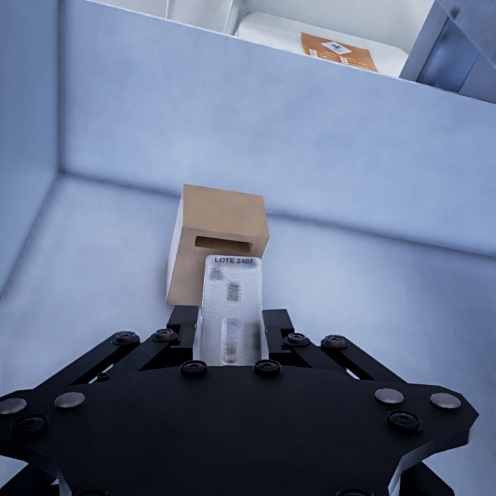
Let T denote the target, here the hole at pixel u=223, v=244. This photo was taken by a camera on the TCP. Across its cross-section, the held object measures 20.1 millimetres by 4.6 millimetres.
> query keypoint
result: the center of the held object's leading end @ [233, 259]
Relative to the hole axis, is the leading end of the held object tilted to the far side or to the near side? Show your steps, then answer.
Leading end at [233, 259]
30 mm back along its center line: [230, 332]
If it were straight, that would be at [239, 324]
The difference has a component of 8.1 px to the far side
At about 1.9 px/mm, that's 8.1 / 1.9 = 4.3 mm
Its rear end leans asin(4.3 / 30) = 8° that way, so its leading end points to the near side
So: Near side
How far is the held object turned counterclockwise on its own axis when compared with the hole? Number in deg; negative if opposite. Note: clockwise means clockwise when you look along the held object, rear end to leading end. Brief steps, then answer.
Across its leading end, its midline runs from [206, 257] to [261, 260]
Matched to the hole, that would run from [206, 254] to [260, 263]
So it's rolled about 10° counterclockwise
So: 10
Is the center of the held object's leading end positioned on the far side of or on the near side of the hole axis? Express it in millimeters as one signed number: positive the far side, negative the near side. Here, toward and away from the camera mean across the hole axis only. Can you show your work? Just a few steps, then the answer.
Leading end at [233, 259], hole at [223, 244]
Gap along the axis ≈ 1.8 mm
Pushed straight in, it lands at [233, 255]
Its miss has a component of 11.8 px to the far side
Scale that way ≈ 2.0 px/mm
Offset = 11.8 / 2.0 = 5.9 mm
So: 5.9
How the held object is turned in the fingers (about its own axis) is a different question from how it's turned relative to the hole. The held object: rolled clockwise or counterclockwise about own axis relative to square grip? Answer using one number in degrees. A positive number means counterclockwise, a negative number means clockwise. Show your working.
Across its leading end, its midline runs from [206, 257] to [261, 260]
Square in the fingers, that would run from [206, 258] to [261, 260]
So it's rolled about 1° clockwise
So: -1
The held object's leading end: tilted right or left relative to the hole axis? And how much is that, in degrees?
6° right
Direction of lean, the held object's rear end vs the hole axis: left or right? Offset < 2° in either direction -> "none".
Left
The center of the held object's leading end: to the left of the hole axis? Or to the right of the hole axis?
Right
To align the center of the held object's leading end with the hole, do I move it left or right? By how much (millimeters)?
3.2 mm left
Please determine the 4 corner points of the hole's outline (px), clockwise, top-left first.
[196, 235], [253, 243], [249, 253], [193, 246]
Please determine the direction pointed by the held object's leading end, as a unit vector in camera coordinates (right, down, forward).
[0.01, -0.79, 0.62]
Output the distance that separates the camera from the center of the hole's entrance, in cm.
18.2 cm
